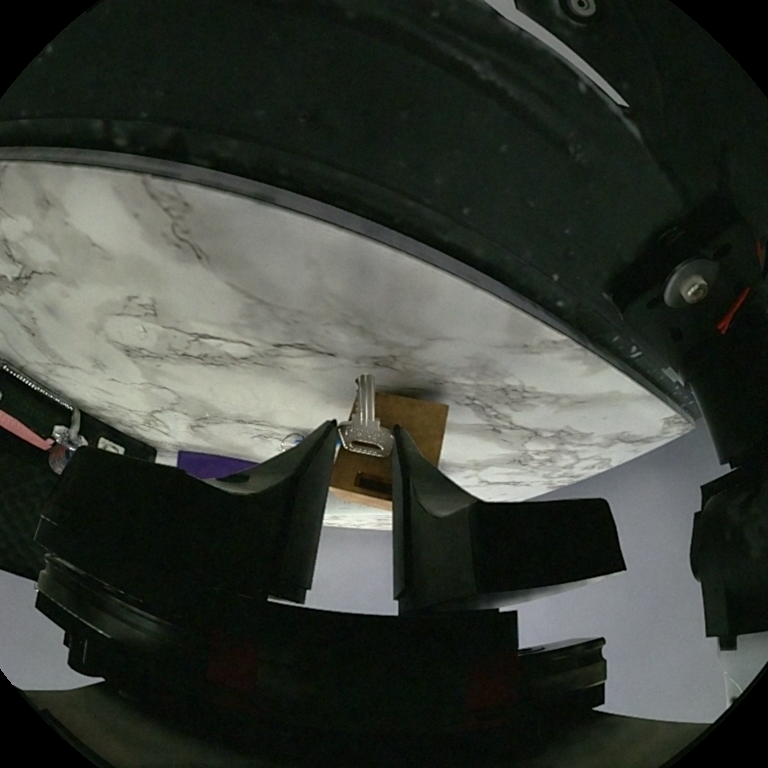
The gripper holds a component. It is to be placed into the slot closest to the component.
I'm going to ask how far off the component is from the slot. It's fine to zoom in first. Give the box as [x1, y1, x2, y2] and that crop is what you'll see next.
[270, 320, 490, 540]
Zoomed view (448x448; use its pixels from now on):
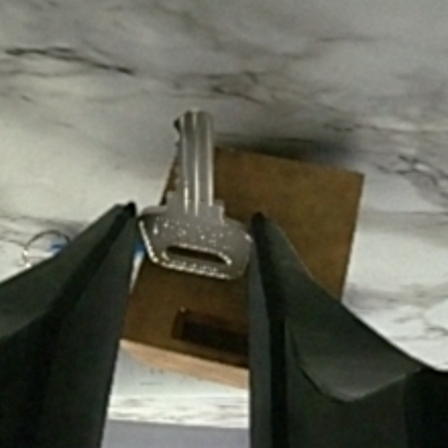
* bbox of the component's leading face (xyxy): [152, 257, 240, 281]
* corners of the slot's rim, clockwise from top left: [177, 307], [304, 334], [297, 367], [168, 338]
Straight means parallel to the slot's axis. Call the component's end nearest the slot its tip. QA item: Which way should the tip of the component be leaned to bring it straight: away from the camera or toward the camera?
The tip should be leaned 11° away from the camera.
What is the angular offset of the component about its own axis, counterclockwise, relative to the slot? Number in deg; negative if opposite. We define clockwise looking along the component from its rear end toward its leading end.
2
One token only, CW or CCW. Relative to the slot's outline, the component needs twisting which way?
CW
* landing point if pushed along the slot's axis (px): [200, 279]
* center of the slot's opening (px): [236, 337]
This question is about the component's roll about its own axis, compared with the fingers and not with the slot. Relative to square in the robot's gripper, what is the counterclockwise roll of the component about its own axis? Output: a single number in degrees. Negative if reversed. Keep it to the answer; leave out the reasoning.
-9
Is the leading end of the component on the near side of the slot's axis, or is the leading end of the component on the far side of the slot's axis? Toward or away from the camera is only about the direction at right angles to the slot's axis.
far side
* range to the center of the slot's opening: 16.1 cm
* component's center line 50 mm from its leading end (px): [193, 114]
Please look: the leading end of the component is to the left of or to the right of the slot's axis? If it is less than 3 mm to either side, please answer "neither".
left
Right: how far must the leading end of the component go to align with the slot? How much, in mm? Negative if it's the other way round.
3.7
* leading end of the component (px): [196, 269]
